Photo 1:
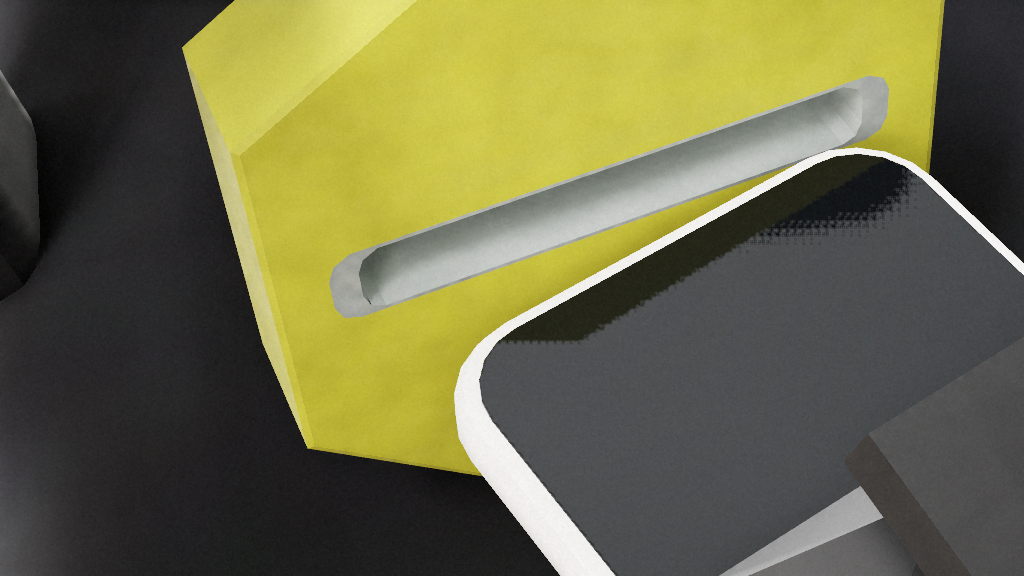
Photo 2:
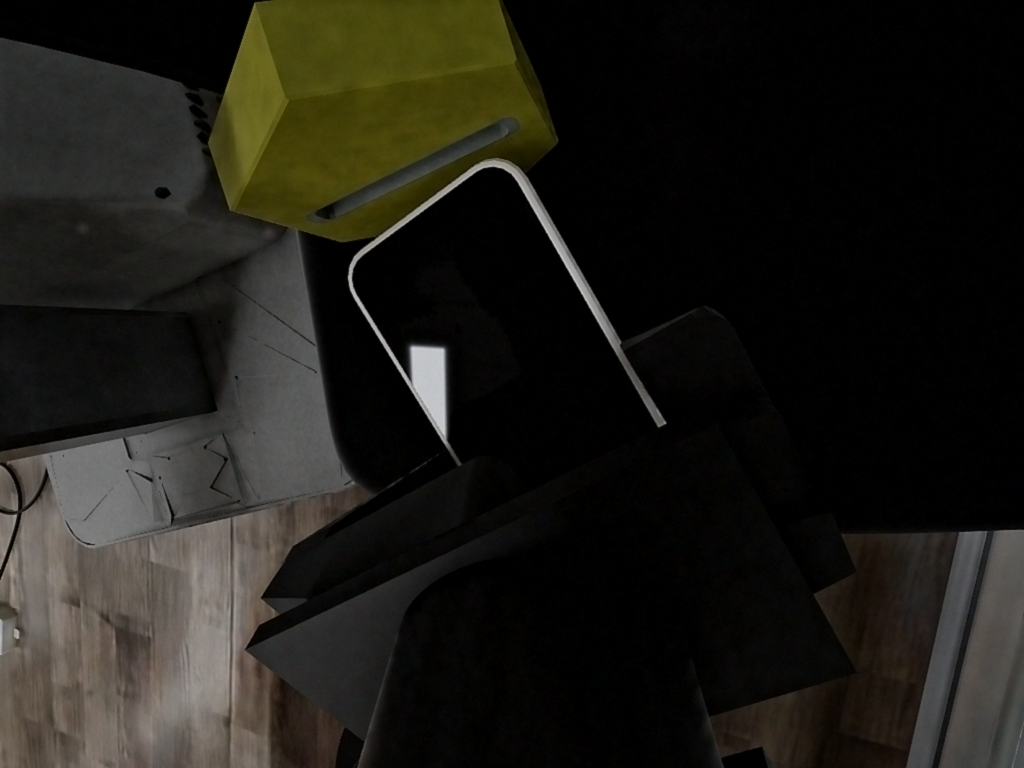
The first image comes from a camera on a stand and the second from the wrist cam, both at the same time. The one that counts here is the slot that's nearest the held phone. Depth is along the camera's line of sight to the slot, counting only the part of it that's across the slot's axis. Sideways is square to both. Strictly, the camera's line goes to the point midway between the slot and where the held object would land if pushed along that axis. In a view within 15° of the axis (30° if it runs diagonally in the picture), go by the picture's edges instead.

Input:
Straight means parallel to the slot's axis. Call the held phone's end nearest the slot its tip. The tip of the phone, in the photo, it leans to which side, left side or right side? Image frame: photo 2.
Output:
left
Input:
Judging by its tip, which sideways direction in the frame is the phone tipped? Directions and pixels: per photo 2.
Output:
Left
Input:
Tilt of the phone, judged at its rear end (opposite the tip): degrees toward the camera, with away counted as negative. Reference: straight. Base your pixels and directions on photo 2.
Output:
-3°
